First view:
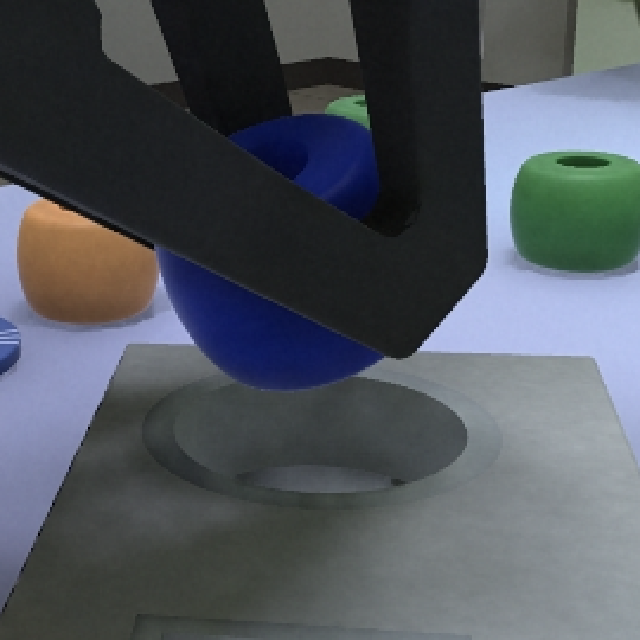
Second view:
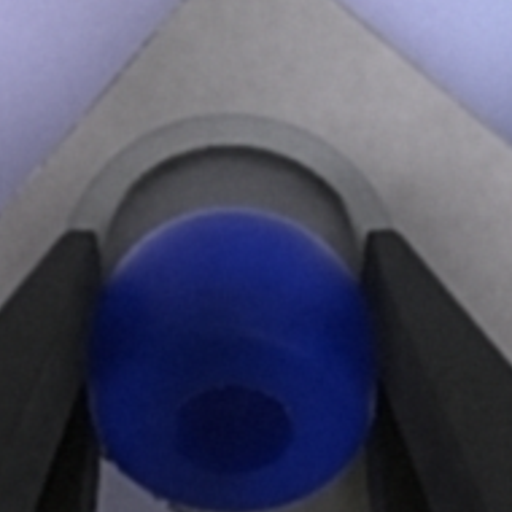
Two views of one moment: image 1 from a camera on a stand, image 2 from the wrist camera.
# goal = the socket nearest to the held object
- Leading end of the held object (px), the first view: (323, 326)
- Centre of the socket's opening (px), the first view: (318, 427)
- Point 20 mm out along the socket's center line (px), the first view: (321, 261)
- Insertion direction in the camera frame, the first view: [0.03, 0.95, 0.33]
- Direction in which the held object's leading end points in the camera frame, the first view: [0.39, 0.78, 0.50]
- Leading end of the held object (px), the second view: (231, 301)
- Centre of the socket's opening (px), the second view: (230, 284)
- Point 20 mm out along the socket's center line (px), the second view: (229, 316)
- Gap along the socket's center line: 12 mm
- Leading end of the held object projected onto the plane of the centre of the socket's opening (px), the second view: (232, 283)
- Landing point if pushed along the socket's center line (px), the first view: (321, 427)
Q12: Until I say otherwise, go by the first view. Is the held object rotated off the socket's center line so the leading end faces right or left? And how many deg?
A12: 19° right
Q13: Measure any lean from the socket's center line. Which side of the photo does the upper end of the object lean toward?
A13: The left.
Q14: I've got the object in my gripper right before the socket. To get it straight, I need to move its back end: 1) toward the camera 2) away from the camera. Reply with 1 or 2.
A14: 2
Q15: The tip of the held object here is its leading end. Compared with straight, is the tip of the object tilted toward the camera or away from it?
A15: The tip is tilted 16° away from the camera.
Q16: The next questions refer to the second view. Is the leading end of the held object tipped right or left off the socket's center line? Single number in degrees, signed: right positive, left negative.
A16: 0
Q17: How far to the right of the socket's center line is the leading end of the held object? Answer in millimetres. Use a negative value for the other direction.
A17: 0
